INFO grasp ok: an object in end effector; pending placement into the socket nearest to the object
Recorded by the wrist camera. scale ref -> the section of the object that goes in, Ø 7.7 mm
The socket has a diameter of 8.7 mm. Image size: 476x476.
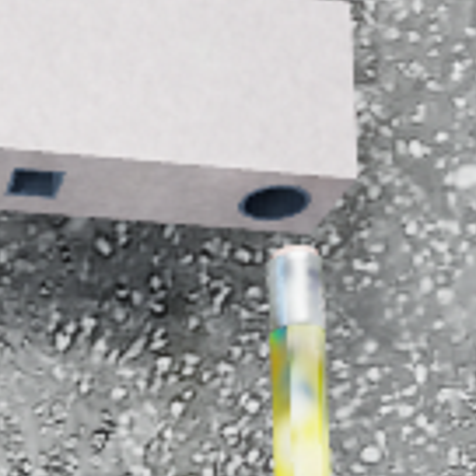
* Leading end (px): (291, 253)
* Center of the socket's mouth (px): (274, 203)
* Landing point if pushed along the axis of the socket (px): (289, 194)
